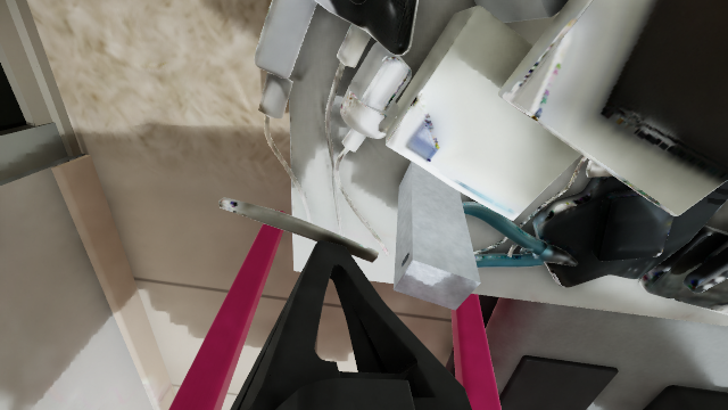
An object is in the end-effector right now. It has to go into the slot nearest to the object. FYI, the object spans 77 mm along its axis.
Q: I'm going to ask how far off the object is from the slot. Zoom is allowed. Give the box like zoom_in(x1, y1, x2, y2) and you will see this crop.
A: zoom_in(310, 190, 450, 330)
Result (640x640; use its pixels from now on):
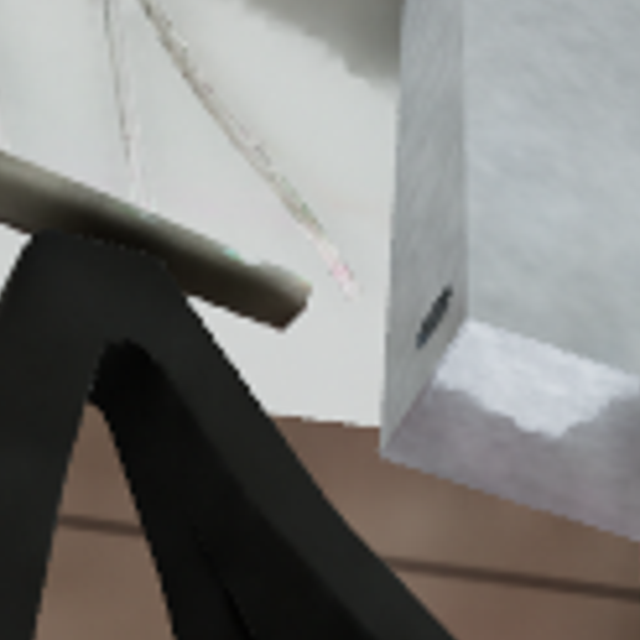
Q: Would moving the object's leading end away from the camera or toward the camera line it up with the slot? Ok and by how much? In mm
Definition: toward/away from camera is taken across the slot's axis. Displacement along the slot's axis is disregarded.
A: Away, 2.3 mm
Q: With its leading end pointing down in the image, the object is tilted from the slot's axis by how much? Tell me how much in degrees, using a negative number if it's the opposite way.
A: +2
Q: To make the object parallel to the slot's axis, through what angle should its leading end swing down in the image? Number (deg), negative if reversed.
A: -2
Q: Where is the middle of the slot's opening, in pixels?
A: (433,317)
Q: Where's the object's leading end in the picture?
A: (305,309)
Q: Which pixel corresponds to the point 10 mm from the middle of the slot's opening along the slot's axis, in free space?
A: (348,288)
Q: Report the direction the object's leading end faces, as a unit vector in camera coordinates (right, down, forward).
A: [0.92, 0.36, 0.17]
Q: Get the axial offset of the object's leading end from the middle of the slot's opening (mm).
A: 14.3 mm
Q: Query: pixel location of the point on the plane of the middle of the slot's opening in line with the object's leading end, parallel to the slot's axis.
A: (430,350)
